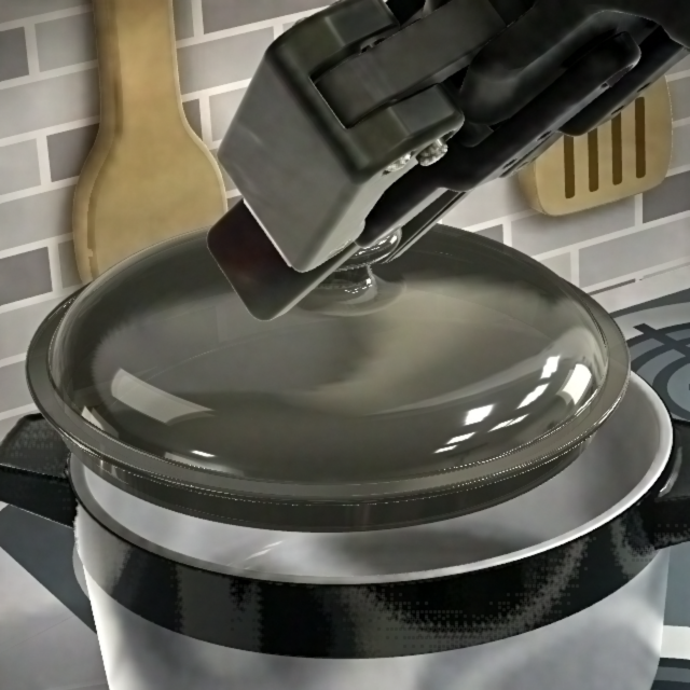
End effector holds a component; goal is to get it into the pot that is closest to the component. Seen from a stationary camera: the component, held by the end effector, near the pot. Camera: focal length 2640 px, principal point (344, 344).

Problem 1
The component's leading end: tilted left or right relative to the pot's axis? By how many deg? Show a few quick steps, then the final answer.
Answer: Leading end at (328, 395)
20 mm back along its center line: (327, 307)
If it were straight, that would be at (322, 306)
The difference has a component of 5.6 px right
At about 4.95 px/mm, that's 5.6 / 4.95 = 1.1 mm
Its tail end leans asin(1.1 / 20) = 3° that way, so its leading end points left
Answer: 3 degrees left
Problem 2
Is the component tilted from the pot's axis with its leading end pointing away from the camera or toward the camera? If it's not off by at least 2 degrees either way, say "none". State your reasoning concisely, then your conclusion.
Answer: Leading end at (328, 395)
20 mm back along its center line: (327, 307)
If it were straight, that would be at (322, 306)
The difference has a component of 1.8 px toward the camera
At about 1.94 px/mm, that's 1.8 / 1.94 = 0.9 mm
Its tail end leans asin(0.9 / 20) = 3° that way, so its leading end points away from the camera
Answer: Away
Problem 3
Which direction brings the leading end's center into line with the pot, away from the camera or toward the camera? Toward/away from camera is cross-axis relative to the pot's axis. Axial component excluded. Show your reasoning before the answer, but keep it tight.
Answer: Leading end at (328, 395), pot at (370, 434)
Gap along the axis ≈ 8.1 mm
Pushed straight in, it lands at (330, 431)
Its miss has a component of 6.1 px away from the camera
Scale that way ≈ 2.11 px/mm
Offset = 6.1 / 2.11 = 2.9 mm
Answer: Toward
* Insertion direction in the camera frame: [0.06, 0.91, 0.40]
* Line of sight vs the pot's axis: 64 degrees
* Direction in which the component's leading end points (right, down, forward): [0.00, 0.90, 0.45]
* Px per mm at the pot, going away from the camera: 2.1
